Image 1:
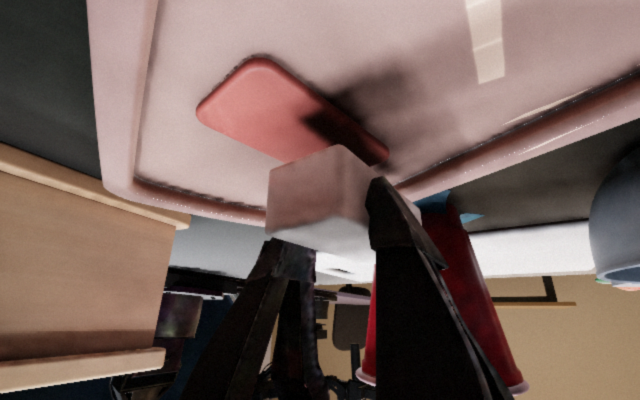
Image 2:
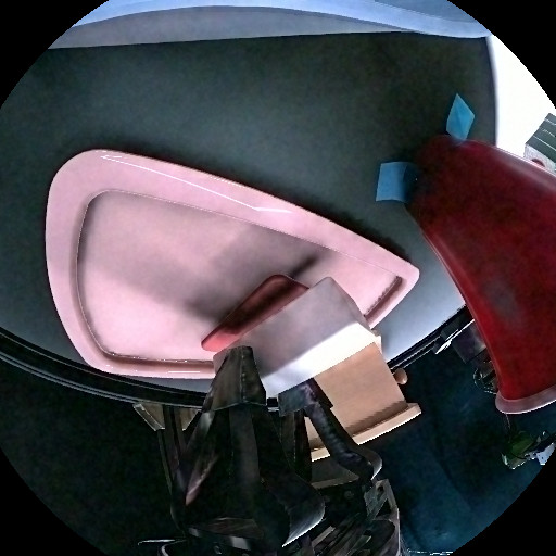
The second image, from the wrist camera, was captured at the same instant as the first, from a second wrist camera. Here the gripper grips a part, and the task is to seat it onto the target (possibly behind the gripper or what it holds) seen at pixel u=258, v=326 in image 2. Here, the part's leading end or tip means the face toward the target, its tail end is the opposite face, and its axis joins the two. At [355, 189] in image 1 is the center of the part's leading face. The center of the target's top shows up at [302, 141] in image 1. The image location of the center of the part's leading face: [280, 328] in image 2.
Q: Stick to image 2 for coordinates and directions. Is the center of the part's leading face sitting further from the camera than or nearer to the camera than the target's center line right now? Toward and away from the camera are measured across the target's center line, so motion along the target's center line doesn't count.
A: Nearer
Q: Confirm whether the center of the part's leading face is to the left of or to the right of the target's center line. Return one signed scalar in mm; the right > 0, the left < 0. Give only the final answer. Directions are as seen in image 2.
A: 11
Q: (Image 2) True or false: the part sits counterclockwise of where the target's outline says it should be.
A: False.
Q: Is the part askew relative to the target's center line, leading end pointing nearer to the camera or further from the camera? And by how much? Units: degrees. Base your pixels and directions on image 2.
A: Further, 1.2 degrees
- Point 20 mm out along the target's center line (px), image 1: [300, 185]
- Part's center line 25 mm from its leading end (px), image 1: [357, 248]
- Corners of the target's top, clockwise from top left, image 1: [186, 119], [256, 56], [396, 159], [326, 184]
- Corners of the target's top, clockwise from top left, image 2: [197, 350], [277, 274], [325, 298], [247, 357]
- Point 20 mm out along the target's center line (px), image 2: [267, 355]
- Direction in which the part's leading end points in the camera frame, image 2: [-0.28, -0.70, 0.66]
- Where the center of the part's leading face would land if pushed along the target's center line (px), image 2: [270, 301]
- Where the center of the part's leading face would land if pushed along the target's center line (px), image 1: [354, 153]
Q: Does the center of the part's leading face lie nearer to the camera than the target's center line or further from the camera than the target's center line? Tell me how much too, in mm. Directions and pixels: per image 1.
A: Further, 10 mm
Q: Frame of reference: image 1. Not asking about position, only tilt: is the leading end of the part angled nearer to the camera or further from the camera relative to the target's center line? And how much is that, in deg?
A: Further, 0.7 degrees
